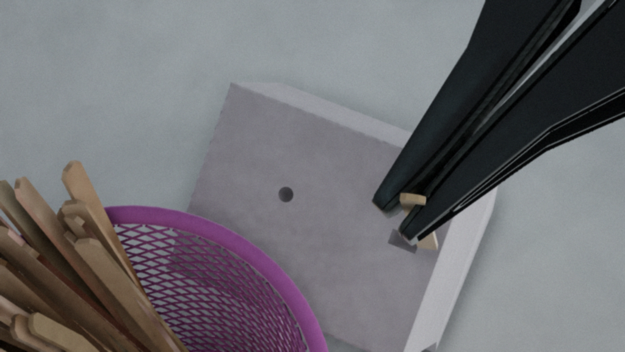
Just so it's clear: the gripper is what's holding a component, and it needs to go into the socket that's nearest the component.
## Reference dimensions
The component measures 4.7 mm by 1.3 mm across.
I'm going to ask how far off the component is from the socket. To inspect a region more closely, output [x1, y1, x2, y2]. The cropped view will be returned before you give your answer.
[330, 180, 500, 350]
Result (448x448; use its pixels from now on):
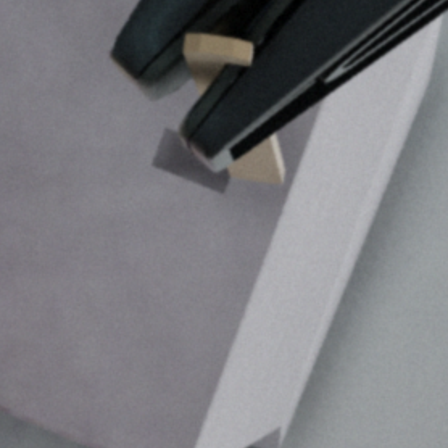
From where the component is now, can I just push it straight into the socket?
Not yet. Swing the component's back end 9 degrees to the left and 9 degrees toward the bottom of the picture, pivoting on its leading end. Twist it 13 degrees clockwise, as seen from its back end. Shift the component 6.9 mm to the left. Then push it straight in.
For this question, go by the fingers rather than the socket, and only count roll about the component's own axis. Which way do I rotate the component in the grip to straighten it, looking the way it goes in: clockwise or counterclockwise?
clockwise
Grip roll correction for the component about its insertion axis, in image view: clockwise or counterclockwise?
clockwise
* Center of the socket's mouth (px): (194, 160)
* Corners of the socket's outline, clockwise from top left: (165, 126), (238, 155), (223, 194), (151, 165)
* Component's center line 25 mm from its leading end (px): (250, 149)
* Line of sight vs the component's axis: 5 degrees
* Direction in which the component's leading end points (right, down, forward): [0.08, 0.12, 0.99]
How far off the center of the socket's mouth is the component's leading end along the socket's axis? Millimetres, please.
Unclear from nearly end-on: probably 0 to 23 mm. A side view would settle it.
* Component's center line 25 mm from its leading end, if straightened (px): (201, 195)
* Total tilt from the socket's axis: 13 degrees
